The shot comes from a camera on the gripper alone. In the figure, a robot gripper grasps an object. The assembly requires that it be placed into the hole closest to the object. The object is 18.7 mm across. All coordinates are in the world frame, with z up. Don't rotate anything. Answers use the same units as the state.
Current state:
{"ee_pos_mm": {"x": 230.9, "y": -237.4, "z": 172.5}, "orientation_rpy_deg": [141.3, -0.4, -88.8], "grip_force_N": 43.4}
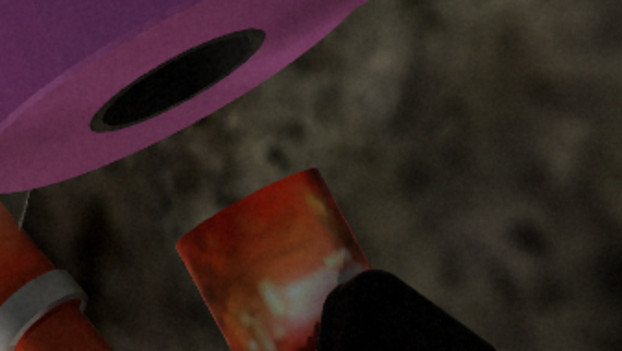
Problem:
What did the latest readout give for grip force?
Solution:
43.4 N
